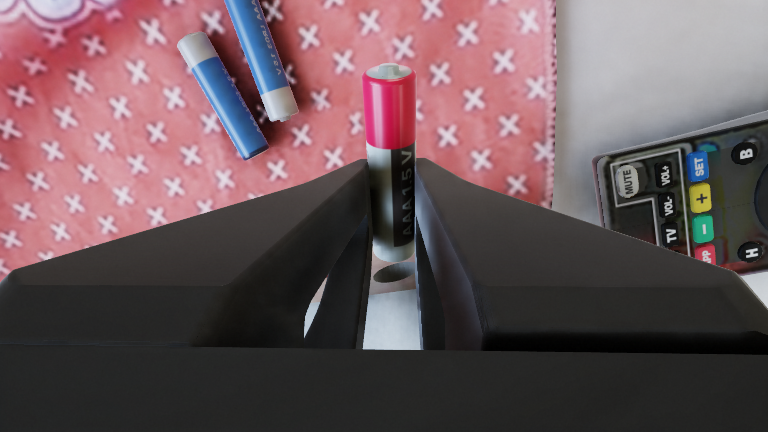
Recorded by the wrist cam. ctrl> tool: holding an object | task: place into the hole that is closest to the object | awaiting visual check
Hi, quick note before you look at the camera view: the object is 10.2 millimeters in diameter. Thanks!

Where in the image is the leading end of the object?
(394, 250)
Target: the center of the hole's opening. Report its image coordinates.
(395, 271)
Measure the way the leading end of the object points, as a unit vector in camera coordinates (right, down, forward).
[0.04, 0.82, 0.58]
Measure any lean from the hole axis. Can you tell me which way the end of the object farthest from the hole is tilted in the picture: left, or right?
Right
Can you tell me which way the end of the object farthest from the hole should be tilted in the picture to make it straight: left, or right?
Left
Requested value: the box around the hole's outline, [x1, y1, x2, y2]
[373, 261, 418, 282]
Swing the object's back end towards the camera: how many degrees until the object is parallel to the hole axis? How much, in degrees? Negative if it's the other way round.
-22
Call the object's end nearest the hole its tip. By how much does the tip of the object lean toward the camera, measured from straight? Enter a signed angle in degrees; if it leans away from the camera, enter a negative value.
-22°
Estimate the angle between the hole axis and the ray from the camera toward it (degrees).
69
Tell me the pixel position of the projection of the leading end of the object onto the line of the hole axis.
(391, 254)
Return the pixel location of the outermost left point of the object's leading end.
(373, 252)
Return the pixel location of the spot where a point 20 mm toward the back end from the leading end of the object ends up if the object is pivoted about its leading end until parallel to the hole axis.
(372, 170)
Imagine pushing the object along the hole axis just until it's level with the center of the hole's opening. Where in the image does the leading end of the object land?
(399, 267)
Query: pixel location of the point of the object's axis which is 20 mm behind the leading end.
(392, 178)
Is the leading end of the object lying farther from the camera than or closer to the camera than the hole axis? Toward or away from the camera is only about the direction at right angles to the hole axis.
farther
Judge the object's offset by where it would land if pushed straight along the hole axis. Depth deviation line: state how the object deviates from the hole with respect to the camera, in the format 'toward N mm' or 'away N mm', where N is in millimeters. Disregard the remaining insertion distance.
away 2.4 mm
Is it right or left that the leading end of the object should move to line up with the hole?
left
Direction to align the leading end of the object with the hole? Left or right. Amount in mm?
1.1 mm left
